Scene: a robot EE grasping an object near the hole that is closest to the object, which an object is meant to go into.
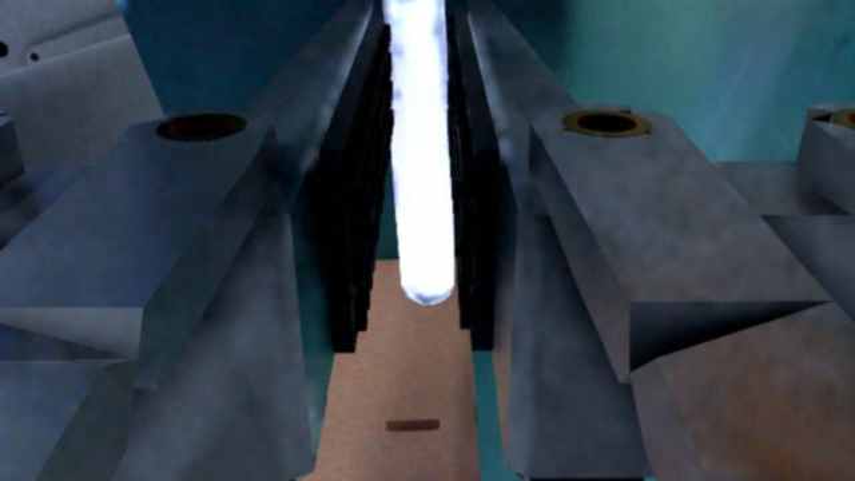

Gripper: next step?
Tilt the object's rear end 9° away from the viewer, pivoting on its leading end. Shift the object 4.7 mm to the left and 2.2 mm toward the viewer. Then push it straight in.

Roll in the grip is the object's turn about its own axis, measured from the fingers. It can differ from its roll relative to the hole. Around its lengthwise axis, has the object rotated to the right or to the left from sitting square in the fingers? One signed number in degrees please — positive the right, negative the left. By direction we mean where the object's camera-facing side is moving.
0
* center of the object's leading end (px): [428, 301]
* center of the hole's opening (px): [412, 425]
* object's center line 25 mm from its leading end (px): [423, 189]
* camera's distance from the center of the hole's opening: 16.7 cm
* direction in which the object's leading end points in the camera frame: [0.04, 0.86, 0.52]
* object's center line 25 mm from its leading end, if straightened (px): [422, 181]
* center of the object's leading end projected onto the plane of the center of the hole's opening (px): [434, 418]
